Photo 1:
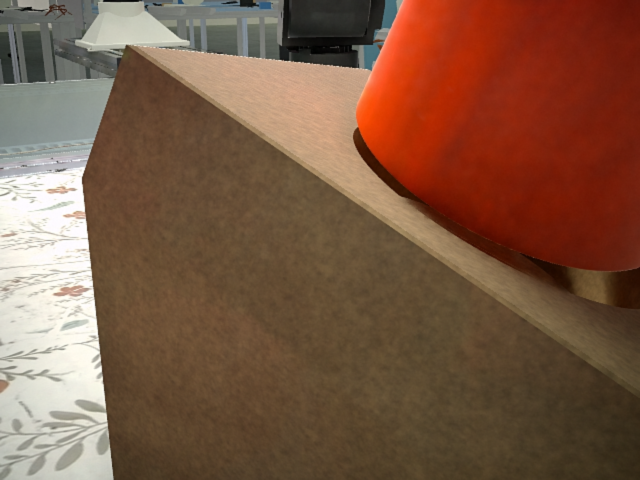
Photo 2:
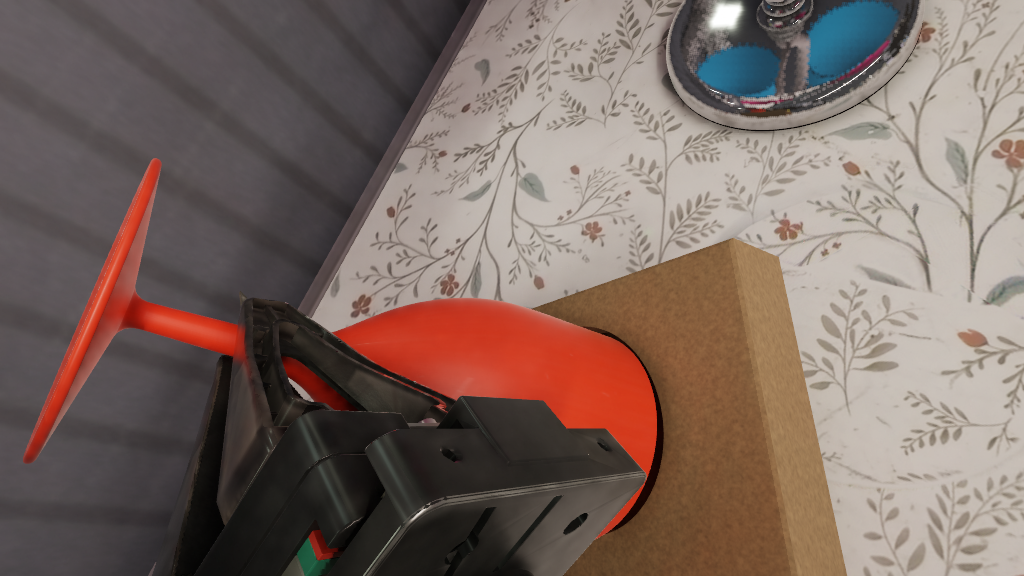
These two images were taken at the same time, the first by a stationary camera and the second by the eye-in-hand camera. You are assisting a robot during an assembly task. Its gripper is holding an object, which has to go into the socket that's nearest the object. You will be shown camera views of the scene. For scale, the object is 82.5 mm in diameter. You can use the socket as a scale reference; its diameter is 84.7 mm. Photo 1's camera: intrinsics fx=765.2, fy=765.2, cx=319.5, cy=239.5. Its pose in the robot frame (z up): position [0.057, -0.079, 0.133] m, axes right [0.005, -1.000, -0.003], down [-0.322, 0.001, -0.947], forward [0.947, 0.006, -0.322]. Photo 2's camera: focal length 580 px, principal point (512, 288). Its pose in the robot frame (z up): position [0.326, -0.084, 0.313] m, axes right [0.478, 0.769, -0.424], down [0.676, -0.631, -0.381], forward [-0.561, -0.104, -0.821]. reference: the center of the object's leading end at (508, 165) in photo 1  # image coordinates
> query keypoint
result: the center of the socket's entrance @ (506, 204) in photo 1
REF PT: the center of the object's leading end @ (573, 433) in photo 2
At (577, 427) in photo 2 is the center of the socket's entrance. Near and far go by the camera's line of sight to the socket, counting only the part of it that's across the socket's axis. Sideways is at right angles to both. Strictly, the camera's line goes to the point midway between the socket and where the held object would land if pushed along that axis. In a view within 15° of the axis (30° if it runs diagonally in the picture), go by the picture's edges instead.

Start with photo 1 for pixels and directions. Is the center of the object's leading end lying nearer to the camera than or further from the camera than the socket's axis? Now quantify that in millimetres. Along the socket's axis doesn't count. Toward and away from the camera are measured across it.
further, 4.0 mm

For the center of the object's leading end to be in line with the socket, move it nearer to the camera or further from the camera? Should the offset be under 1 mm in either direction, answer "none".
nearer

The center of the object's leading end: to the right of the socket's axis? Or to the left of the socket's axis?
left

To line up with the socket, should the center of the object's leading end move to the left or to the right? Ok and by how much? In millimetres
right, 4.4 mm

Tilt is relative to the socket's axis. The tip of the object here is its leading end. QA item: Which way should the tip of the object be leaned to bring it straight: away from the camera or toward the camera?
The tip should be leaned 11° toward the camera.

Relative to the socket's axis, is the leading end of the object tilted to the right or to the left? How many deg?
right, 1°

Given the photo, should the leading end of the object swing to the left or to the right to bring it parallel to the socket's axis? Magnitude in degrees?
left, 1°
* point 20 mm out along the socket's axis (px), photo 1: (547, 134)
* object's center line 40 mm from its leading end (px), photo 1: (589, 17)
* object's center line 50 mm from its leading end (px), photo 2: (474, 407)
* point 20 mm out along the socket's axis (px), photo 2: (543, 427)
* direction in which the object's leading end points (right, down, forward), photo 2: [0.76, 0.33, 0.56]
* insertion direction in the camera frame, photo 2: [0.75, 0.16, 0.65]
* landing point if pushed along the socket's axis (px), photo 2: (587, 433)
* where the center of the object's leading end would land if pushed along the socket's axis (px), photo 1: (492, 192)

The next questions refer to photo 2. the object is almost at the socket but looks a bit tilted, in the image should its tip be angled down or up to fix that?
its tip should be angled up.
